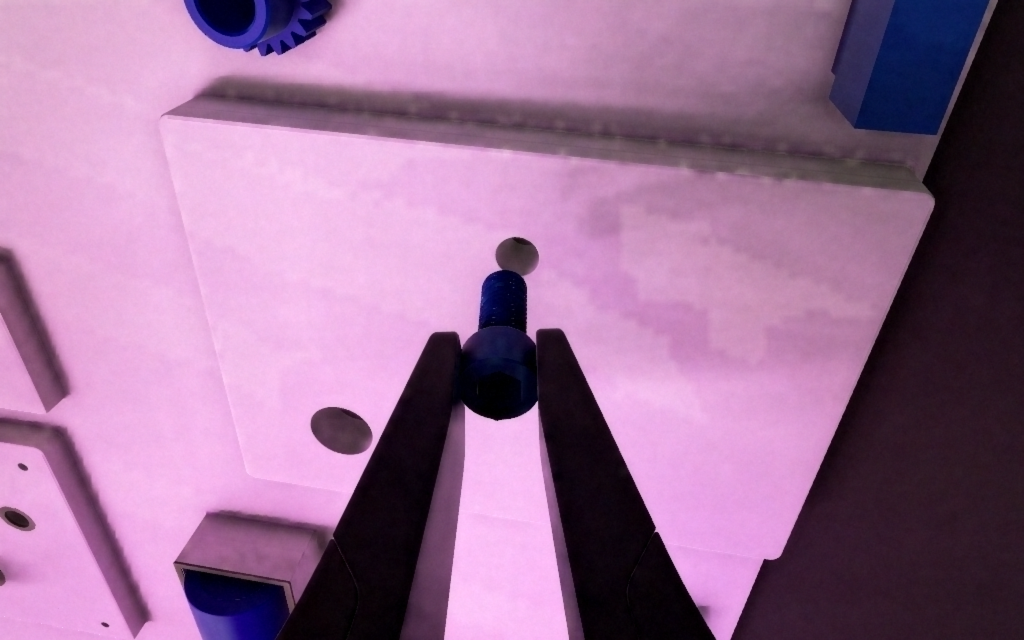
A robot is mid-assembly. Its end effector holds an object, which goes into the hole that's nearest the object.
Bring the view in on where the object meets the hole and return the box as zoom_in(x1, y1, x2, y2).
zoom_in(360, 180, 640, 460)
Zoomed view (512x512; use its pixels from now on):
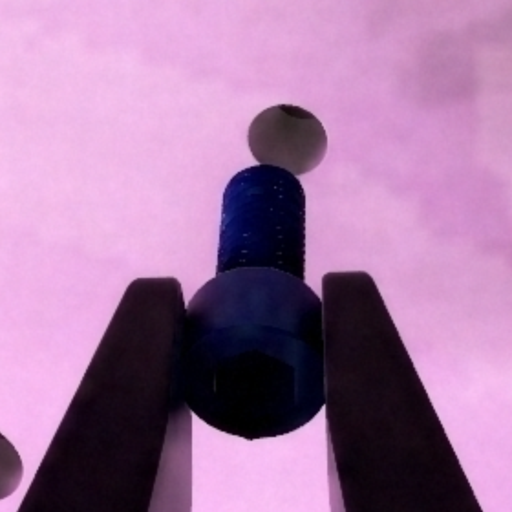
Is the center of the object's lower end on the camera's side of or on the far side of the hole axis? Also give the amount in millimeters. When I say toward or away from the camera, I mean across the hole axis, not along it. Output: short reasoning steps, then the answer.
Leading end at (264, 196), hole at (287, 141)
Gap along the axis ≈ 16.9 mm
Pushed straight in, it lands at (289, 118)
Its miss has a component of 21.9 px towards the camera
Scale that way ≈ 7.75 px/mm
Offset = 21.9 / 7.75 = 2.8 mm
Answer: 2.8 mm to the camera's side
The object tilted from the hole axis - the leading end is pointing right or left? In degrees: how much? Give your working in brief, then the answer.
Leading end at (264, 196)
20 mm back along its center line: (255, 319)
If it were straight, that would be at (226, 313)
The difference has a component of 29.4 px right
At about 11.38 px/mm, that's 29.4 / 11.38 = 2.6 mm
Its rear end leans asin(2.6 / 20) = 7° that way, so its leading end points left
Answer: 7 degrees left
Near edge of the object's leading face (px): (274, 162)
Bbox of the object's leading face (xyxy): [223, 160, 305, 230]
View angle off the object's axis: 33 degrees
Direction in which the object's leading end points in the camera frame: [0.03, -0.58, 0.81]
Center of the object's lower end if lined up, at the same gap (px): (263, 220)
